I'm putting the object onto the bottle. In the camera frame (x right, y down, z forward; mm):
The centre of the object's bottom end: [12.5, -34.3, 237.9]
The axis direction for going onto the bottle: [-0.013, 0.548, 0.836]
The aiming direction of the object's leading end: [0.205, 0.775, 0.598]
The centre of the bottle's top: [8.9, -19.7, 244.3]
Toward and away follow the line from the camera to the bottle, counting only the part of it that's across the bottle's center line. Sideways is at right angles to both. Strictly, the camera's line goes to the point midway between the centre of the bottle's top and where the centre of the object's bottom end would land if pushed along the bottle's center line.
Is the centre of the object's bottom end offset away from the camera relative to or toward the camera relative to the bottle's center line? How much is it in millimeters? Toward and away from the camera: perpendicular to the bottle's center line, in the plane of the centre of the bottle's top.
away, 9.0 mm
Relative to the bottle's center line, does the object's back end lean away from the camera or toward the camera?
away
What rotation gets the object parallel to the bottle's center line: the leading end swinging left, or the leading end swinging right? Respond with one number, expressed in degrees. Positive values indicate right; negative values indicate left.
-14
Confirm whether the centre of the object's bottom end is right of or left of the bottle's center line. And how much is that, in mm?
right, 2.6 mm
